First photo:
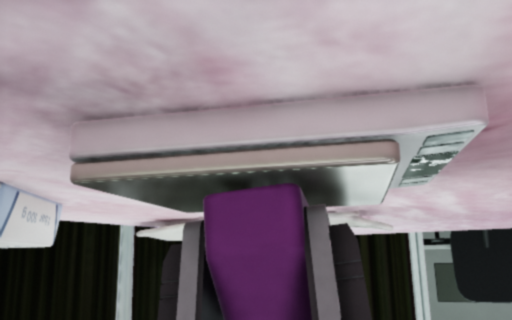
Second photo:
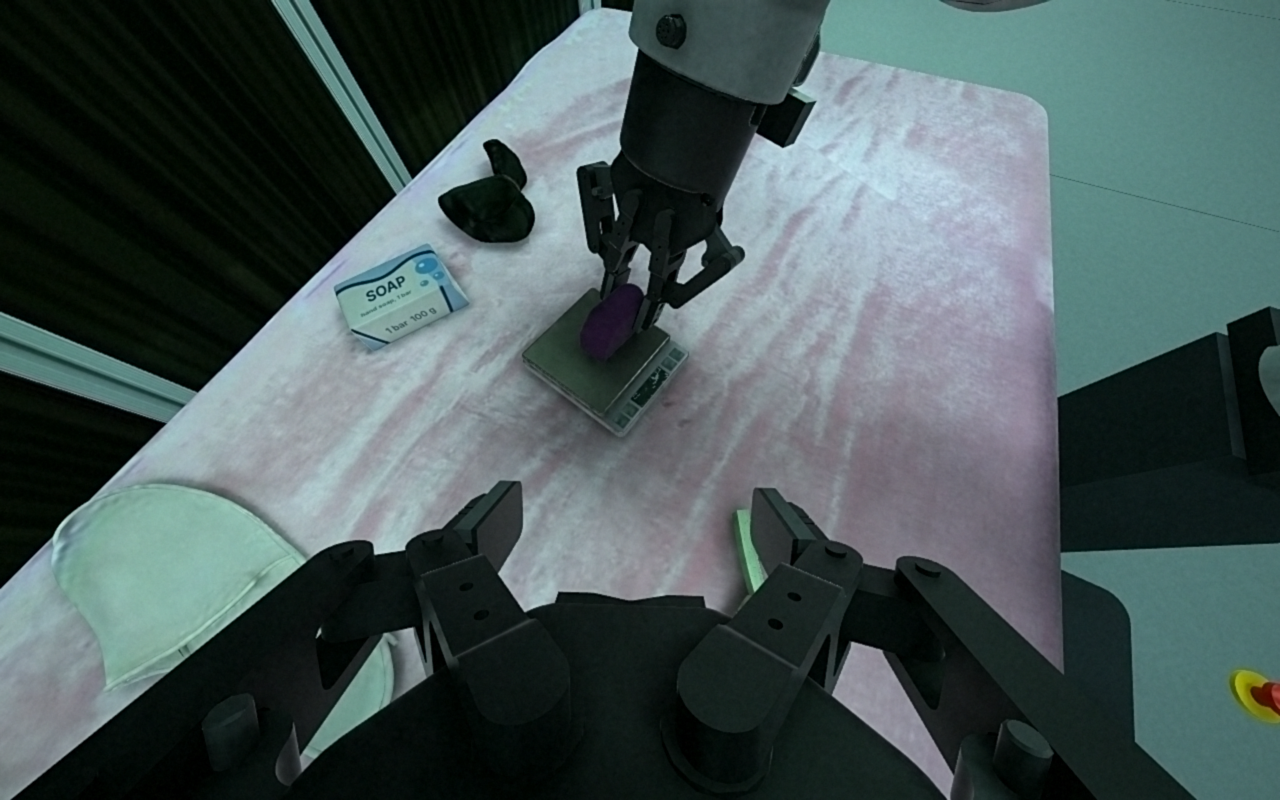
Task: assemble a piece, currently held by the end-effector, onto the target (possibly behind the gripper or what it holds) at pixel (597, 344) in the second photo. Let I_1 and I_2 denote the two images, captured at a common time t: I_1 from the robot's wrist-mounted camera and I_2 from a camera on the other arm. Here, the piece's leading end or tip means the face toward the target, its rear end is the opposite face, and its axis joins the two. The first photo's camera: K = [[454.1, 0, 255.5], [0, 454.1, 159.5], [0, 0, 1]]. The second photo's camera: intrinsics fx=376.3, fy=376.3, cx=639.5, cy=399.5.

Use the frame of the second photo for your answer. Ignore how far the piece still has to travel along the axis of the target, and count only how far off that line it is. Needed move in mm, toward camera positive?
5.6 mm
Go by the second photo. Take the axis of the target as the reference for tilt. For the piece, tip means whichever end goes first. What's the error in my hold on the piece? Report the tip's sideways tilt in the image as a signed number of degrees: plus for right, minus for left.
-8.2°
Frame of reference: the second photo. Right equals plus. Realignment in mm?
-16.1 mm
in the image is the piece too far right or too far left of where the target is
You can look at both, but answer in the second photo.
too far right
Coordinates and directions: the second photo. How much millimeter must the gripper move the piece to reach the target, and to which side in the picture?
16.1 mm to the left
